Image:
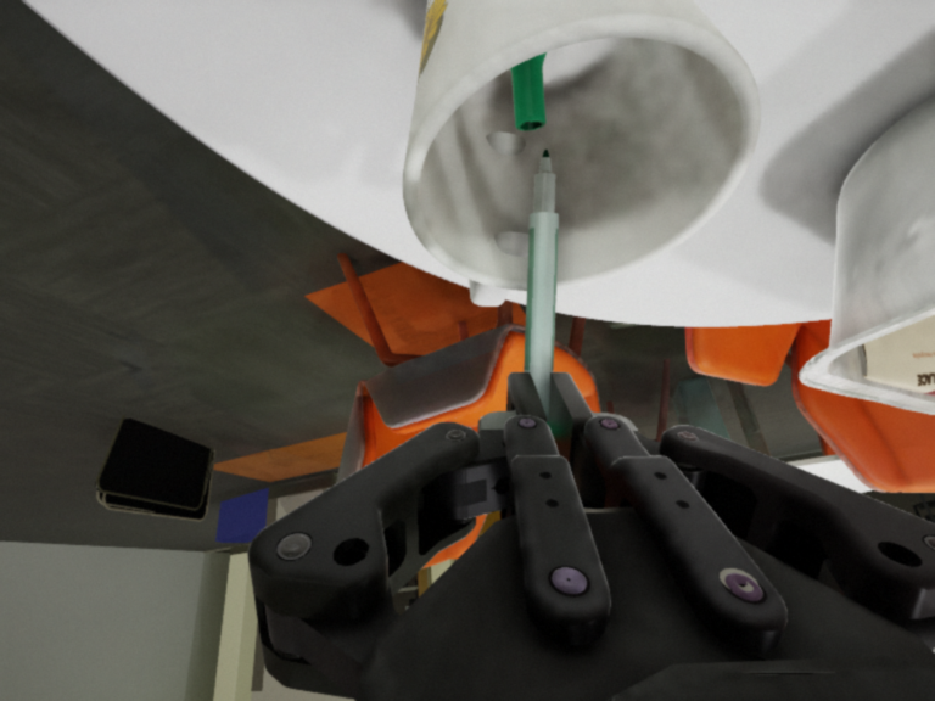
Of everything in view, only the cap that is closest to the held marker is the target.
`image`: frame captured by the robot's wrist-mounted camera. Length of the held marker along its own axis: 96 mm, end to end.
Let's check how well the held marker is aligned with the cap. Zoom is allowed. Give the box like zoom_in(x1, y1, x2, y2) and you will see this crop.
zoom_in(450, 90, 620, 260)
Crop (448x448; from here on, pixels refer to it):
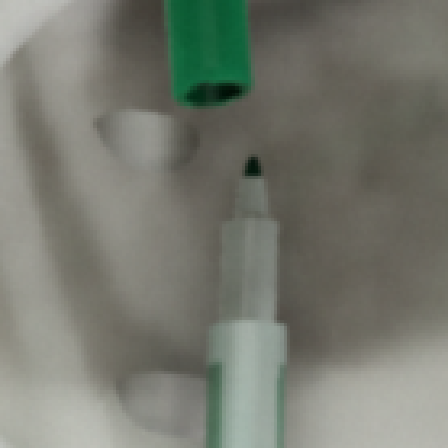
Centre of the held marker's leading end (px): [253, 155]
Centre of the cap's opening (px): [212, 94]
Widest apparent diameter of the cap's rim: 58 px
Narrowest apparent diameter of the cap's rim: 19 px
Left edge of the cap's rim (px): [184, 98]
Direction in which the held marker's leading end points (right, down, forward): [0.02, -1.00, -0.09]
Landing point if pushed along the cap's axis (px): [248, 89]
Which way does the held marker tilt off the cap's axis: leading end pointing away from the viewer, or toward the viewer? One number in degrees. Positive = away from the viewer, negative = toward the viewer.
1.5
